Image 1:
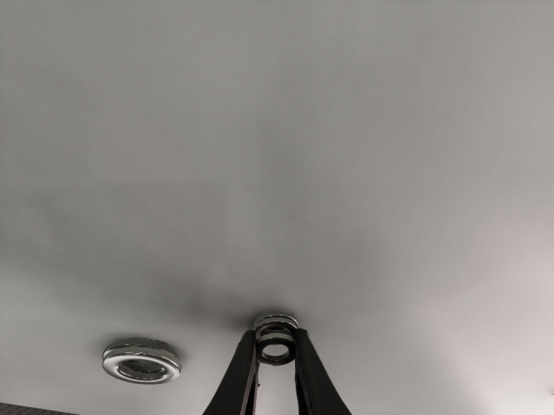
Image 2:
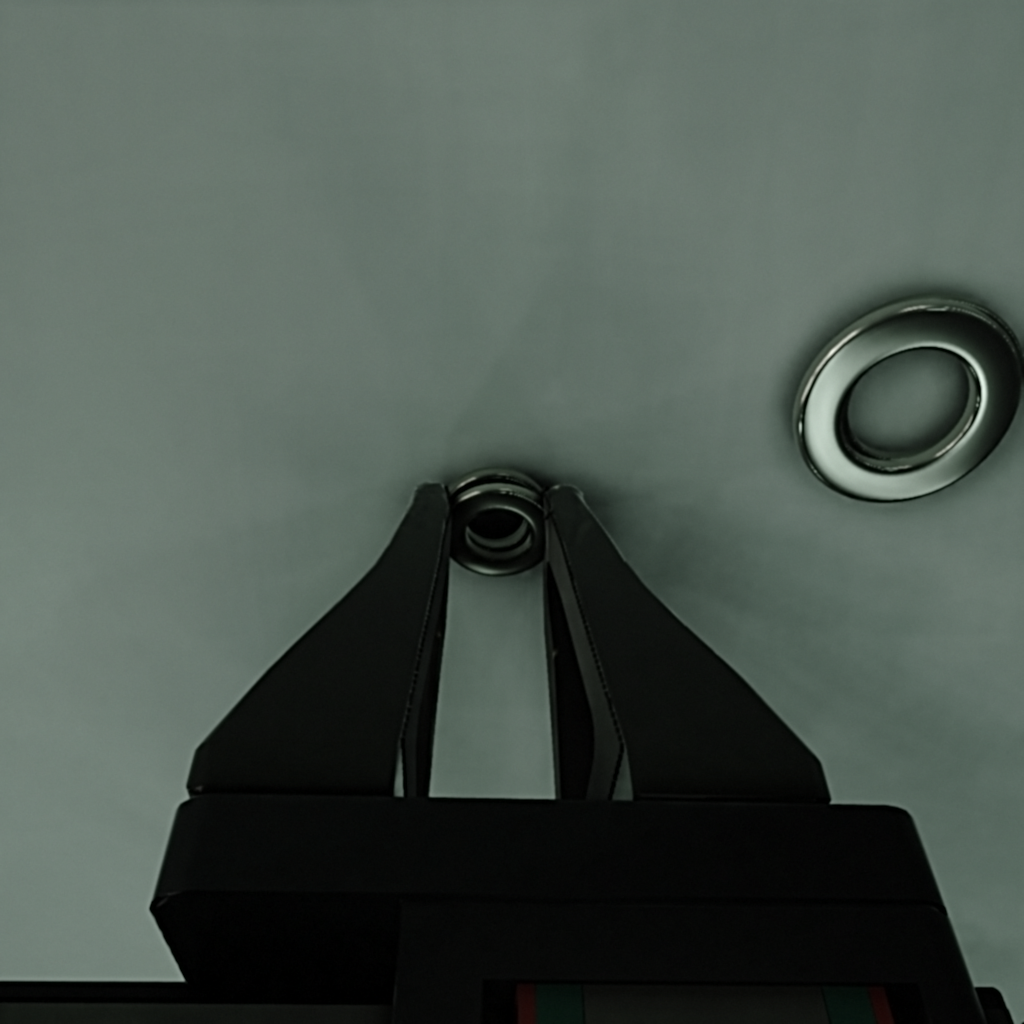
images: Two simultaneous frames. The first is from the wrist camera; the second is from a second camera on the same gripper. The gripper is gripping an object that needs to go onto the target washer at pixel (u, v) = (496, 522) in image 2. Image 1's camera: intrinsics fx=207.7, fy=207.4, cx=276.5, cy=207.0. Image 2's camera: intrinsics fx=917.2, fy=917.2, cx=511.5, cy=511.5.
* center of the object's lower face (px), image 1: [275, 347]
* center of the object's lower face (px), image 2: [498, 528]
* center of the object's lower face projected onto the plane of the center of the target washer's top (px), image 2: [498, 513]
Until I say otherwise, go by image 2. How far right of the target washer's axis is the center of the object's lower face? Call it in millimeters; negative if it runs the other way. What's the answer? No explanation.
0
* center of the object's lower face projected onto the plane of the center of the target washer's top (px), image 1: [275, 336]
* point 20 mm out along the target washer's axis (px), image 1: [277, 394]
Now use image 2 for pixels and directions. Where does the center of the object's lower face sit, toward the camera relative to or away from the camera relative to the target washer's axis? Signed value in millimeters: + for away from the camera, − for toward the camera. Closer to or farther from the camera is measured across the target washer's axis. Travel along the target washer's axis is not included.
-2
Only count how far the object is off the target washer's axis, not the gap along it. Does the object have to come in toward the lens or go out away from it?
out
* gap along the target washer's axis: 4 mm
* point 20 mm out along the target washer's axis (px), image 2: [496, 594]
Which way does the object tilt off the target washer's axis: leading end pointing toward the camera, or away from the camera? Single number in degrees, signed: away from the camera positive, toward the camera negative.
-7
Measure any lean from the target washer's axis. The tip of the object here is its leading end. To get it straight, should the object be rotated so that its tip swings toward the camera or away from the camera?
Away from the camera
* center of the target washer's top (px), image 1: [275, 334]
